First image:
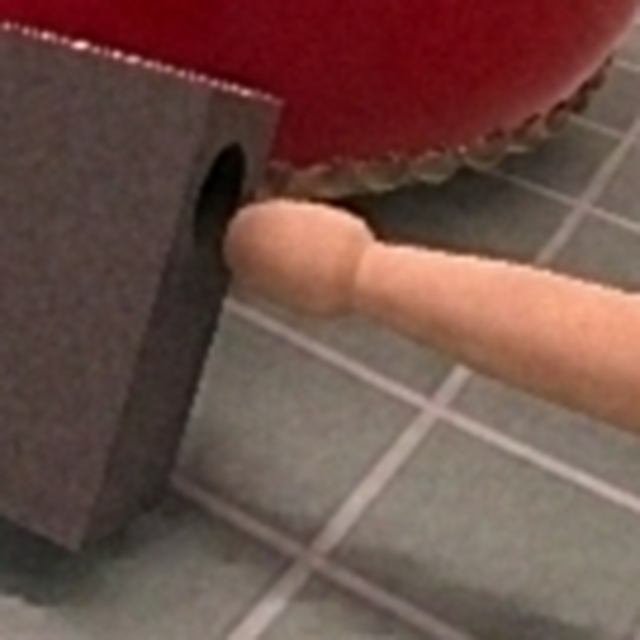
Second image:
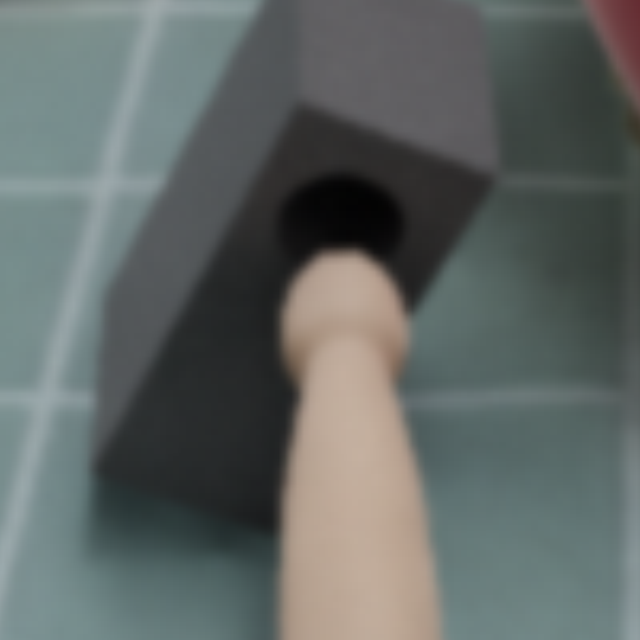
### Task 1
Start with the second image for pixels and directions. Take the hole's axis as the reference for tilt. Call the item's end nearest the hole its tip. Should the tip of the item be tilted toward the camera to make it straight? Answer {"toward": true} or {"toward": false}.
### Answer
{"toward": true}
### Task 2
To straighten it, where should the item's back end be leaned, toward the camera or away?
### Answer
It should be leaned away from the camera.
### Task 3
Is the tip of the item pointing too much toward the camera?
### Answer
No
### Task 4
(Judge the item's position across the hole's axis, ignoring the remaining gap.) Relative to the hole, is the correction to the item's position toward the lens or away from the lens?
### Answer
Toward the lens
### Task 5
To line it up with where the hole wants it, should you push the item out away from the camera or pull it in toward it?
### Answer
Pull in
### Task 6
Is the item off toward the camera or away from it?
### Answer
away
